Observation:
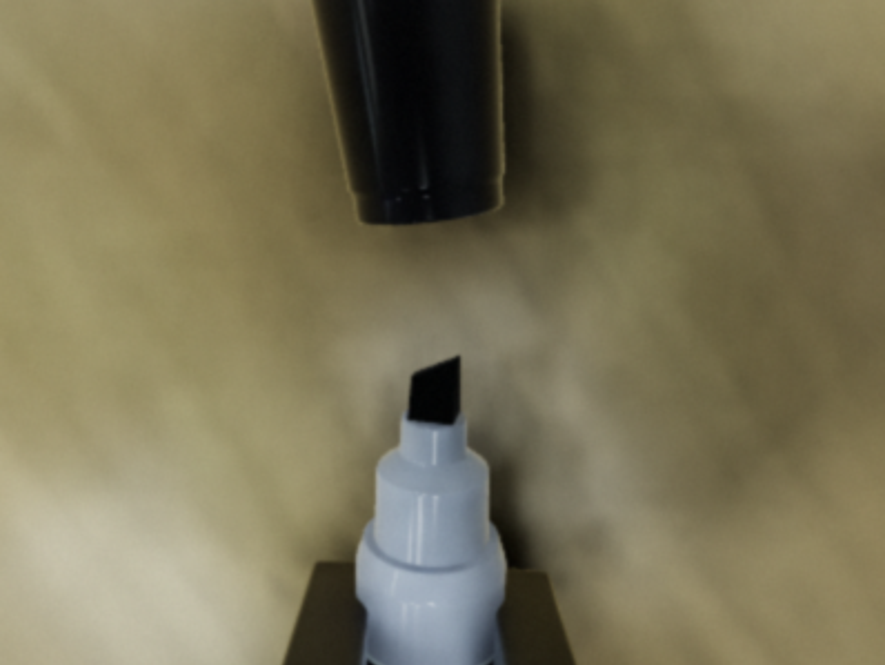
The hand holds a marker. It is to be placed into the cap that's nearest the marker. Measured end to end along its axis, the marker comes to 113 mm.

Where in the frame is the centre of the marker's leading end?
[444, 356]
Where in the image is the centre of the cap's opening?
[429, 212]
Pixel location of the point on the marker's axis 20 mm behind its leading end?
[439, 529]
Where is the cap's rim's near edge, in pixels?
[430, 221]
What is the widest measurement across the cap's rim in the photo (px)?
126
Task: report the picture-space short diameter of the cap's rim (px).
17
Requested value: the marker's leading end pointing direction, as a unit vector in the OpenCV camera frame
[0.02, -0.97, -0.25]
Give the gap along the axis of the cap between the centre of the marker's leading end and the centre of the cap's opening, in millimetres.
14.5
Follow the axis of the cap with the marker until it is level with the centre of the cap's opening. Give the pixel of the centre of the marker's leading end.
[428, 217]
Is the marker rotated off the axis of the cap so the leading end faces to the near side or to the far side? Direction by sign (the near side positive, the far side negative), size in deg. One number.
3
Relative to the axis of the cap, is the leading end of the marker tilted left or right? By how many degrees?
8° right
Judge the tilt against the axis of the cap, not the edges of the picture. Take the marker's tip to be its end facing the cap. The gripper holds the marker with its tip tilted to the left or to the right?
The tip is tilted to the right.
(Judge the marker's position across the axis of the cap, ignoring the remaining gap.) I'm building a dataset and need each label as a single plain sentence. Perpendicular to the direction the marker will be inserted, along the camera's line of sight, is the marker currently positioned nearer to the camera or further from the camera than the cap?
It is positioned nearer to the camera.
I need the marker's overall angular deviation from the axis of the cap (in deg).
8
